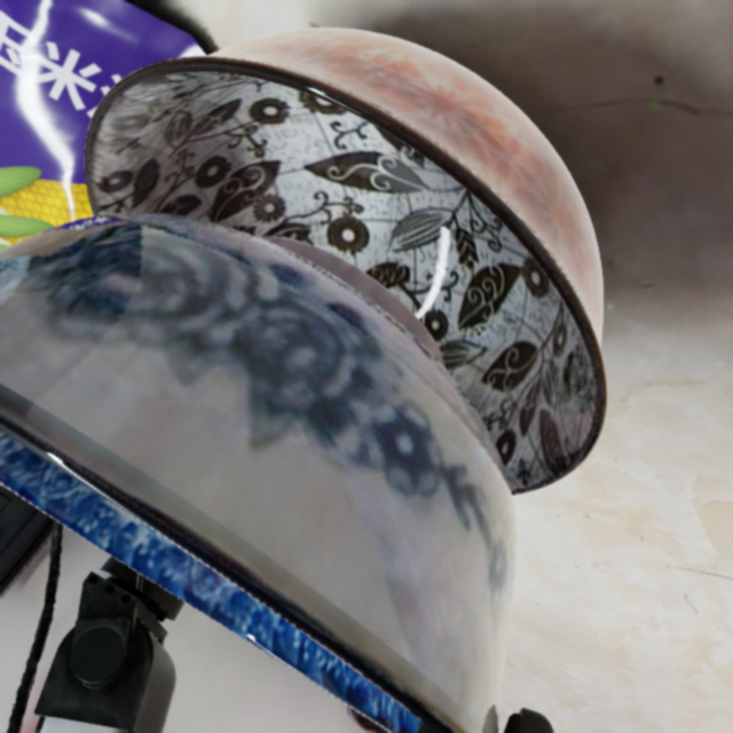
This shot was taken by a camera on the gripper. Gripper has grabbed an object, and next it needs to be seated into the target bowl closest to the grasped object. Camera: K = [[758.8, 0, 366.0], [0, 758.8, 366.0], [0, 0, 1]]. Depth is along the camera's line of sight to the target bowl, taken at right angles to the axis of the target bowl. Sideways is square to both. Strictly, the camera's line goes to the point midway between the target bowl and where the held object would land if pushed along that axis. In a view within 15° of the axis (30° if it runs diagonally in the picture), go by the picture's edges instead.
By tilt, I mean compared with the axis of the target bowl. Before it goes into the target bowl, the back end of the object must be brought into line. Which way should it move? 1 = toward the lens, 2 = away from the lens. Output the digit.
1

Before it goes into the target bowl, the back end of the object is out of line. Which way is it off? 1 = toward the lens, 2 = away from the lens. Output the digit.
2

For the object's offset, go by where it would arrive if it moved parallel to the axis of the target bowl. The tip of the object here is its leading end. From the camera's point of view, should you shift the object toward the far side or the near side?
The far side

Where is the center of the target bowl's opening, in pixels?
(324,326)

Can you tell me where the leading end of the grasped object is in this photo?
(338,324)

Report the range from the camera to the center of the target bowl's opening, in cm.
15.8 cm

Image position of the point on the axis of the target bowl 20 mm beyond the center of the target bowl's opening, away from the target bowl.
(272,398)

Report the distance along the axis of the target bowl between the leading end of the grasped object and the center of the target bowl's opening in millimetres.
4.1 mm

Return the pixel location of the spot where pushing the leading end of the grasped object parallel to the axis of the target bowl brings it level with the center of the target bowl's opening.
(348,309)

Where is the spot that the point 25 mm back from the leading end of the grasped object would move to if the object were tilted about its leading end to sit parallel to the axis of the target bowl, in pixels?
(269,424)
